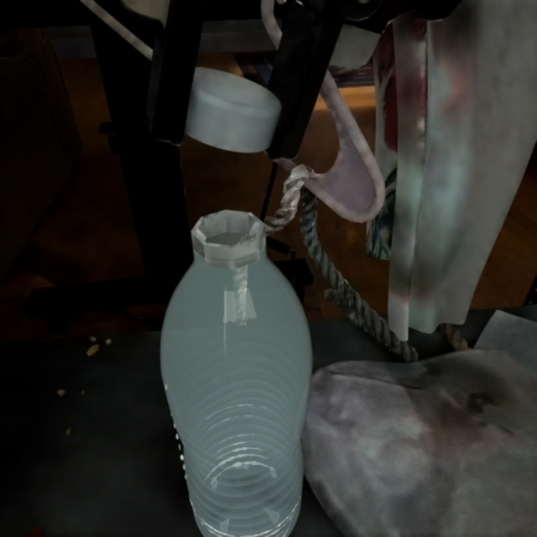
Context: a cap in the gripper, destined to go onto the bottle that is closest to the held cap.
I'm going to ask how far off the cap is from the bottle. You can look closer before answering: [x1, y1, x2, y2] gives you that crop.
[70, 20, 340, 290]
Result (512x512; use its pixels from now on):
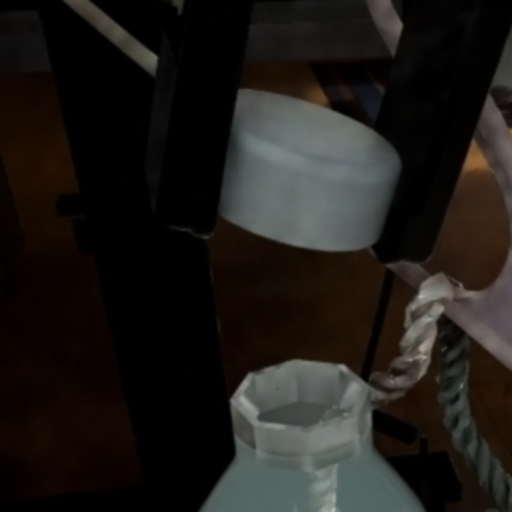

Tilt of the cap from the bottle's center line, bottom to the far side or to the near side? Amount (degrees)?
Far side, 3 degrees

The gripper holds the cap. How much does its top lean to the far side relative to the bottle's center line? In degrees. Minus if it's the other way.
-3

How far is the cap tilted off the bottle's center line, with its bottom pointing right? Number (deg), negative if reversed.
-18

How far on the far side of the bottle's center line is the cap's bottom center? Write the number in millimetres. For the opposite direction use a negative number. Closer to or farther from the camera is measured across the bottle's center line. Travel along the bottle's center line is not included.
-0.3

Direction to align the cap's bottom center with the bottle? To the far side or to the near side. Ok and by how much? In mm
Far side, 0.3 mm
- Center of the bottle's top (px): (300, 393)
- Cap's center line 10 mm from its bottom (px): (303, 139)
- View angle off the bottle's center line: 59 degrees
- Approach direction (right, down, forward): [0.01, 0.80, 0.60]
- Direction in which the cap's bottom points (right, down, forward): [-0.30, 0.76, 0.58]
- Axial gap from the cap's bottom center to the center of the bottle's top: 33.3 mm
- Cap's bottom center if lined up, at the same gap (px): (285, 204)
